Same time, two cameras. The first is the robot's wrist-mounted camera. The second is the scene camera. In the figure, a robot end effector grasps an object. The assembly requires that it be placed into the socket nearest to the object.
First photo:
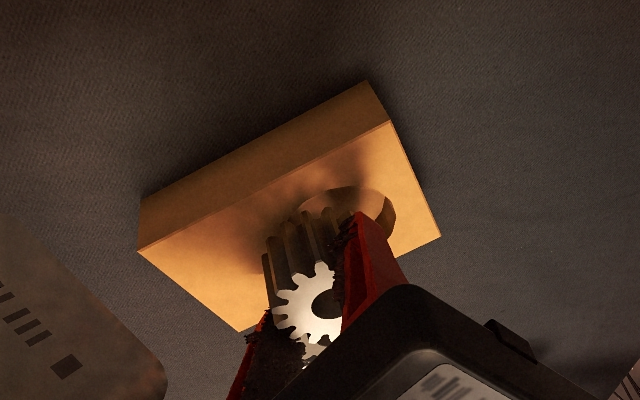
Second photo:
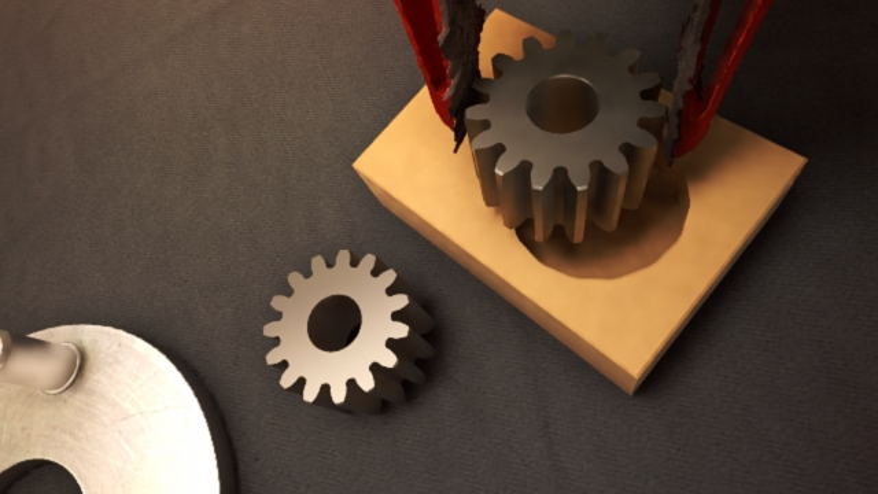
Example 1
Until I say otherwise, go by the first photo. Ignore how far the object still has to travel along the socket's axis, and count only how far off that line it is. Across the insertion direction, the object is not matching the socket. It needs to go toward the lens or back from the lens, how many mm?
Toward the lens, 2.3 mm.
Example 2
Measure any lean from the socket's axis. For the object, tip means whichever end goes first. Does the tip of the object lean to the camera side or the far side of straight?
It leans to the far side, by 5°.
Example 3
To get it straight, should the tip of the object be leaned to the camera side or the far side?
Lean it 5° to the camera side.
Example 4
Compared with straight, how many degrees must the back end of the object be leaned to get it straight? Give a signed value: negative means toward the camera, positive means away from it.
+5°
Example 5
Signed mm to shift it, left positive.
-10.2 mm
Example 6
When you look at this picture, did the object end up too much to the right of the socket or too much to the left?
left
